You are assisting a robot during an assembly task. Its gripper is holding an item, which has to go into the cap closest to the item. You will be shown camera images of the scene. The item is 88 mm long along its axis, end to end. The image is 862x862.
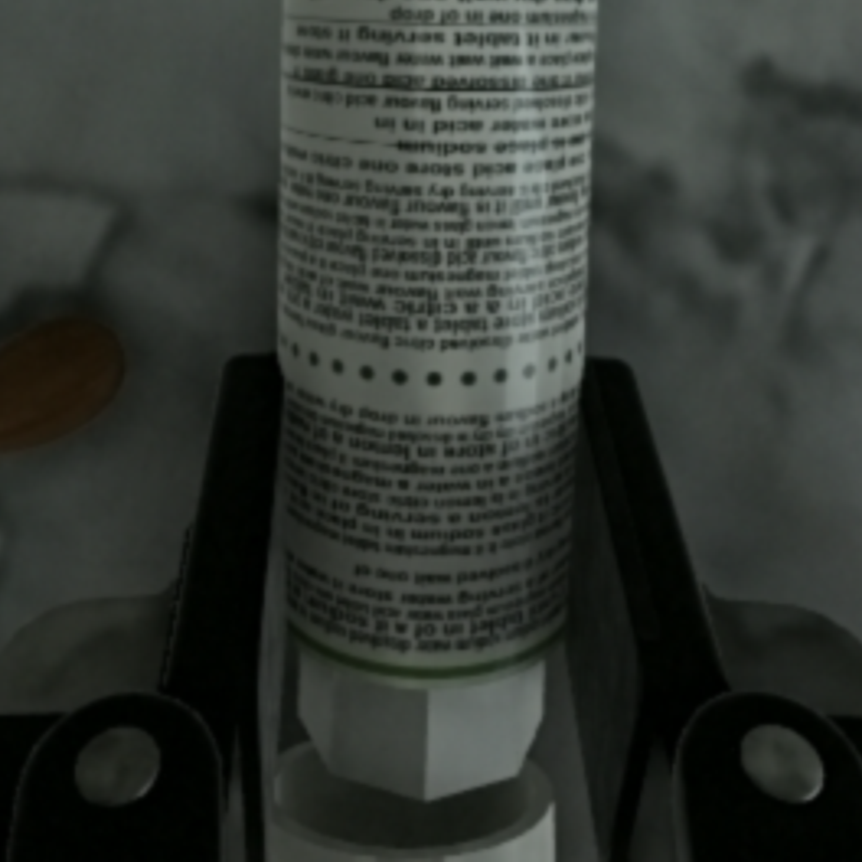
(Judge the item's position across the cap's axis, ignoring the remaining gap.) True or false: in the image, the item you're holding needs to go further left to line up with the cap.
True

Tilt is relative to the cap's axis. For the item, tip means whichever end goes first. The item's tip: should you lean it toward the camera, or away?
toward

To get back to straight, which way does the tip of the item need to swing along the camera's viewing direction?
Toward the camera
